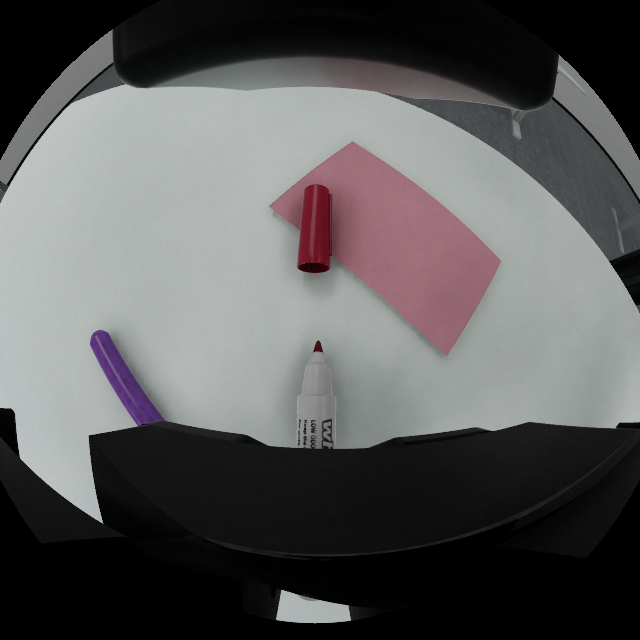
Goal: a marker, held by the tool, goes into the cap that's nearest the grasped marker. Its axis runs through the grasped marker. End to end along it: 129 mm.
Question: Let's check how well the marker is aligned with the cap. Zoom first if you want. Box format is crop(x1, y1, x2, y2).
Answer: crop(200, 230, 420, 450)
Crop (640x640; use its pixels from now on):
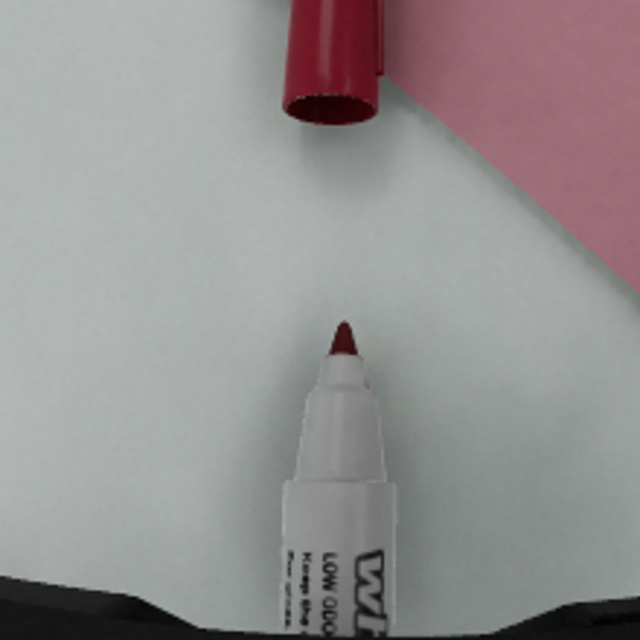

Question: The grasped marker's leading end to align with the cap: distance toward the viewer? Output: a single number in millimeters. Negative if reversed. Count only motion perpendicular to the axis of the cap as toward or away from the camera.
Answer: 2.0

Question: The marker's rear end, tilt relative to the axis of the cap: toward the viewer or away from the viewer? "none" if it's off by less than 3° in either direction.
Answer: Toward

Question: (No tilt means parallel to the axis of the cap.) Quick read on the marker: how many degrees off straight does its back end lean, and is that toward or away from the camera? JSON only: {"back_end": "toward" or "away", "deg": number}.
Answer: {"back_end": "toward", "deg": 13}

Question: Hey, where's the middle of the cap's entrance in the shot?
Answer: [330, 110]

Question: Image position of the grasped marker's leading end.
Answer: [344, 319]

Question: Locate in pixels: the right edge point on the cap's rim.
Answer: [374, 111]

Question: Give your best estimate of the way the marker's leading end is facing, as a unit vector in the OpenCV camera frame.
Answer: [0.02, -0.93, 0.36]

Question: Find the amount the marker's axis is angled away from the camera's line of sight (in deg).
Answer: 74°

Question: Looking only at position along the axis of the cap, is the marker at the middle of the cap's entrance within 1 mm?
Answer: No

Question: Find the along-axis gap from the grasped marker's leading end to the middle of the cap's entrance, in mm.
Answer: 32.8 mm

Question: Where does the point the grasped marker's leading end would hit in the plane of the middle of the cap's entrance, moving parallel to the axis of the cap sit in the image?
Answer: [350, 115]

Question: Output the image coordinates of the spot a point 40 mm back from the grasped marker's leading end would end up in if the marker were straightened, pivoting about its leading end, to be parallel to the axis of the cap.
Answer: [337, 573]
